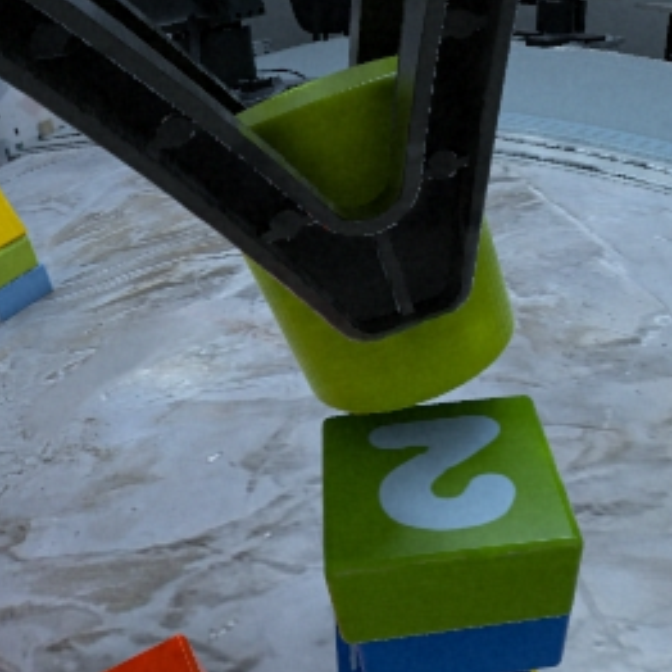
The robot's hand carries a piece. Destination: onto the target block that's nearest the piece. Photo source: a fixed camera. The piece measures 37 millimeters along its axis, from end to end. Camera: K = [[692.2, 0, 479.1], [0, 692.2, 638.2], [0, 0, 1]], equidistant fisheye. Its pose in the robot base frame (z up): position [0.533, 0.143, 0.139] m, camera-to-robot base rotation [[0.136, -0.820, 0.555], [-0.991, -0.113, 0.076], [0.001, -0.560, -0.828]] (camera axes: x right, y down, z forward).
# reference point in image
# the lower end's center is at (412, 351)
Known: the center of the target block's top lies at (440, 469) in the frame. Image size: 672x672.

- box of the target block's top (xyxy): [318, 389, 590, 577]
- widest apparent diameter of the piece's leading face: 213 px
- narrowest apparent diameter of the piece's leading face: 99 px
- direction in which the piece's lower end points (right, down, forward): [0.25, 0.56, 0.79]
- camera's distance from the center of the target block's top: 8.3 cm
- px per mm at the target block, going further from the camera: 5.5
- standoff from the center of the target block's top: 0.0054 m
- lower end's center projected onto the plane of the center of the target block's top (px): (414, 383)
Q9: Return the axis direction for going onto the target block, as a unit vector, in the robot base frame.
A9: [0.00, 0.00, -1.00]
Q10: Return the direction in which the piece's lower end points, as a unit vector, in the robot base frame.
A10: [0.02, -0.25, -0.97]
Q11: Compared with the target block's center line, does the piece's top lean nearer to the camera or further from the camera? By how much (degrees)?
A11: 2.4° further
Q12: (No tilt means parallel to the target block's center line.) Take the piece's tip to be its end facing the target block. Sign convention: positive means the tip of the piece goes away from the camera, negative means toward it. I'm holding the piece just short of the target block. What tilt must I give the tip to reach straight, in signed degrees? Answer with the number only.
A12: 2.4
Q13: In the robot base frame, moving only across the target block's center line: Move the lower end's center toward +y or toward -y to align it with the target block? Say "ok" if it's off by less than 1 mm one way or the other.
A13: -y
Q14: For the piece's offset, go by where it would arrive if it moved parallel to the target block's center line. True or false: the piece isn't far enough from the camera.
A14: False
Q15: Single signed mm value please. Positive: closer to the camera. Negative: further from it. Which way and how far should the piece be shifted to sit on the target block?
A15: 18.4
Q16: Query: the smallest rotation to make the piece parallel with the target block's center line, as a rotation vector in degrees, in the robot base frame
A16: [15, 1, 0]
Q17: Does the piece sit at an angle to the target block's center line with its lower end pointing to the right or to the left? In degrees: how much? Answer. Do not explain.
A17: 14.6° right
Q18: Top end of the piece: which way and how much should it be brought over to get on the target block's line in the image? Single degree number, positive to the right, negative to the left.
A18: 14.6°
